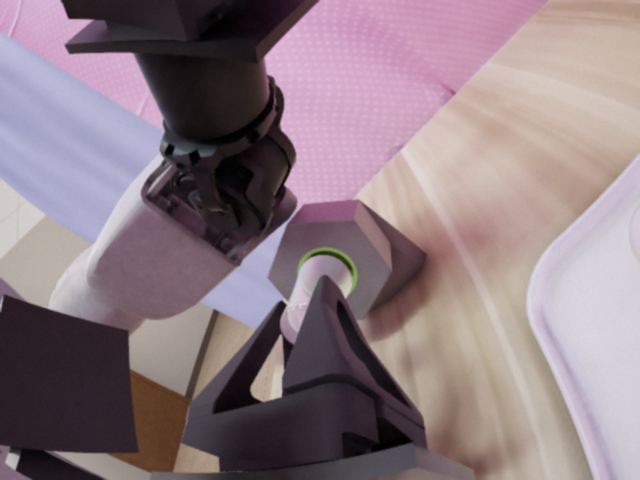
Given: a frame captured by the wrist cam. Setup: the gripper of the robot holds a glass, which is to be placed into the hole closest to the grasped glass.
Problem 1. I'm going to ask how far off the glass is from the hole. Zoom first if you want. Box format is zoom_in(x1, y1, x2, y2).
zoom_in(270, 210, 370, 310)
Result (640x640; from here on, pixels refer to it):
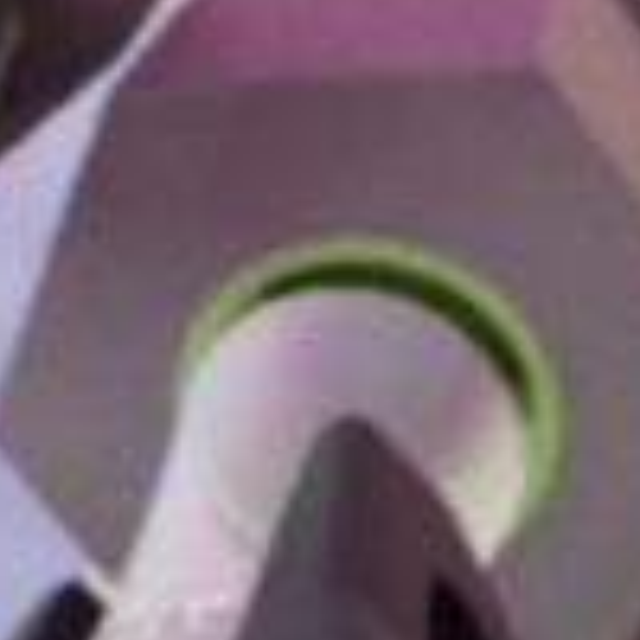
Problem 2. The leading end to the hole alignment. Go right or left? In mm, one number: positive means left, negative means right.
-0.3
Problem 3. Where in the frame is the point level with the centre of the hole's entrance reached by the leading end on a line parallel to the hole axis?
[363, 414]
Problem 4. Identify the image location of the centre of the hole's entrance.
[364, 419]
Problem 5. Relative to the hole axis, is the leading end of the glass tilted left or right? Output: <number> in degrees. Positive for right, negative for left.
2
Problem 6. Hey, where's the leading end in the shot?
[351, 450]
